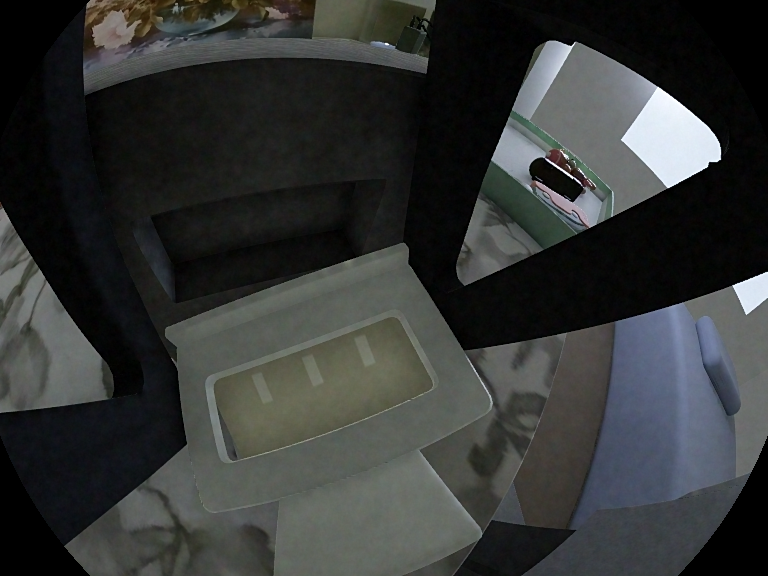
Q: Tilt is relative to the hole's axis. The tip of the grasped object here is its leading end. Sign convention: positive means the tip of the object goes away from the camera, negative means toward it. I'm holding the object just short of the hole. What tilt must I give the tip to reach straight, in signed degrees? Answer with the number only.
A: -8
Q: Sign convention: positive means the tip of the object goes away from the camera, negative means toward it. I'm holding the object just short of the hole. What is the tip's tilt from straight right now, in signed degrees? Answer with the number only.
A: 8
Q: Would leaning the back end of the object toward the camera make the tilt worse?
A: Yes
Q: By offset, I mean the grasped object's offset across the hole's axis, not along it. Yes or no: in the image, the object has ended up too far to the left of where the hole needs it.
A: No
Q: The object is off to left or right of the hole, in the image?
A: Right
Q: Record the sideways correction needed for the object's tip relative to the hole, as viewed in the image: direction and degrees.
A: Left, 2°
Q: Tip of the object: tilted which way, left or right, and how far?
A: 2° to the right
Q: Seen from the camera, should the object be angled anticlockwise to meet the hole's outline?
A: No
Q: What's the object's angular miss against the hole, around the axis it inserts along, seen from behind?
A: 14 degrees counterclockwise
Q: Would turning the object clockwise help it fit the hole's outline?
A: Yes.
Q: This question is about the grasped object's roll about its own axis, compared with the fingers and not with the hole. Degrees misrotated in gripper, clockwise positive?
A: -12°
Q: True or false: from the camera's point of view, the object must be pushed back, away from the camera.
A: False
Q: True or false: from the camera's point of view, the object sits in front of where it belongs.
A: False
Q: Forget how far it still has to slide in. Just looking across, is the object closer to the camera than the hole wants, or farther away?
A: farther away
